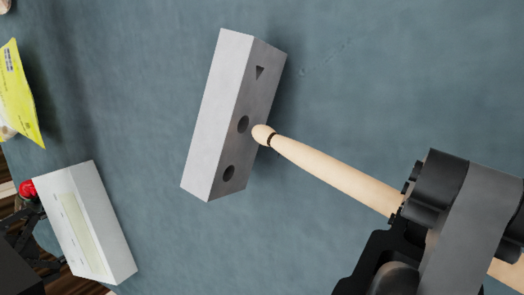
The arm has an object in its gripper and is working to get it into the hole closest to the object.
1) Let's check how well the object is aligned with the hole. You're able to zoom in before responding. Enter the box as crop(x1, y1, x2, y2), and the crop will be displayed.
crop(220, 80, 340, 200)
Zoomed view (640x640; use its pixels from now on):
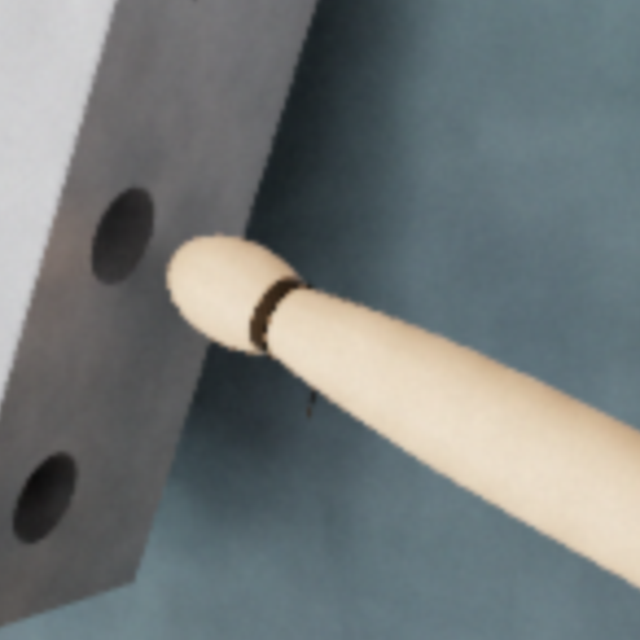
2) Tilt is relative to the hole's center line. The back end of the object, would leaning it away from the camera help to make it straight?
Yes
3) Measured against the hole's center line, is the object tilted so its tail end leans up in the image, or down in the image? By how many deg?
down, 4°
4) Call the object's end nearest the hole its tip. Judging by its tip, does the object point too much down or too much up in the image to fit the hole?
up
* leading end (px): (179, 262)
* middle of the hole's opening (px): (123, 236)
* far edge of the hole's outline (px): (147, 246)
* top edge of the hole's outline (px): (143, 188)
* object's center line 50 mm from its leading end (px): (458, 411)
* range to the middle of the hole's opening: 23.6 cm
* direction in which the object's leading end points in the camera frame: [-0.71, -0.41, 0.58]
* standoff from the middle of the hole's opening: 11.7 mm
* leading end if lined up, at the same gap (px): (188, 263)
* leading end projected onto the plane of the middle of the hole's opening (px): (113, 234)
